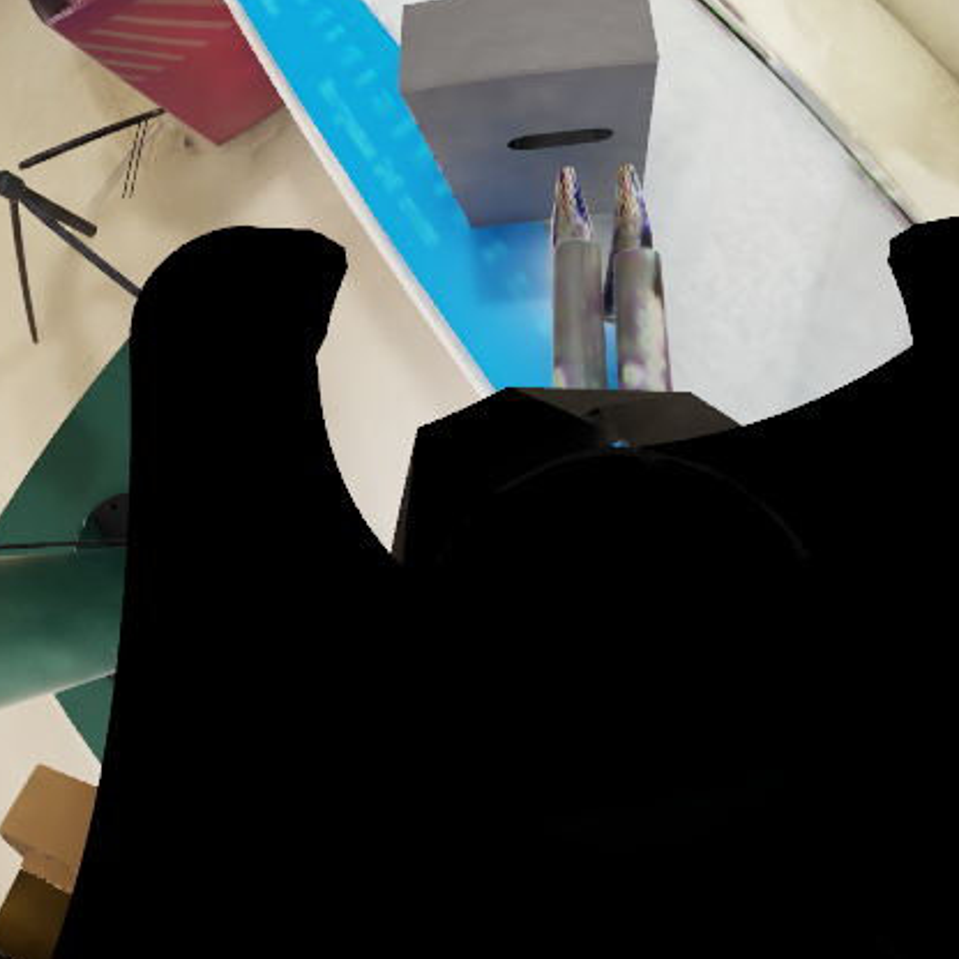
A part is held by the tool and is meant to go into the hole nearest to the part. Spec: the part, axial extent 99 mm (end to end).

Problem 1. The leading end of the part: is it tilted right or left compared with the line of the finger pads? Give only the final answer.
Left
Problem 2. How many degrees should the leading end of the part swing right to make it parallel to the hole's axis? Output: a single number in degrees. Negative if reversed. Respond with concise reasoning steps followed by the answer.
Leading end at [596, 166]
30 mm back along its center line: [603, 330]
If it were straight, that would be at [616, 340]
The difference has a component of 12.6 px left
At about 6.6 px/mm, that's 12.6 / 6.6 = 1.9 mm
Its rear end leans asin(1.9 / 30) = 4° that way, so its leading end points right
Answer: -4
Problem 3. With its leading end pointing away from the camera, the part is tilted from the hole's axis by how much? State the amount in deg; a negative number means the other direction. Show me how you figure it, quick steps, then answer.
If it were straight, the part would be seen about 63° from end-on
It's seen about 53° from end-on
Its rear end leans 63 - 53 = 10° closer to the camera, so its leading end points farther from the camera
Answer: 10
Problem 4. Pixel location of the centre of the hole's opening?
[560, 139]
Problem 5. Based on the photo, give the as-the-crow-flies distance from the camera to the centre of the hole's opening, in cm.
11.7 cm
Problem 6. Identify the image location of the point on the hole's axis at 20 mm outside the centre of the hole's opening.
[570, 247]
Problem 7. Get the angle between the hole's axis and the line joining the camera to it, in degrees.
61°
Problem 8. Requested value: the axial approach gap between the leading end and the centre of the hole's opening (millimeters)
6.0 mm
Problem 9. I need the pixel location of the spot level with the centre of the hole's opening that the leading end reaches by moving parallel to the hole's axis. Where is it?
[593, 135]
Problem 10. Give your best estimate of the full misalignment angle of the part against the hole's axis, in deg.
11°
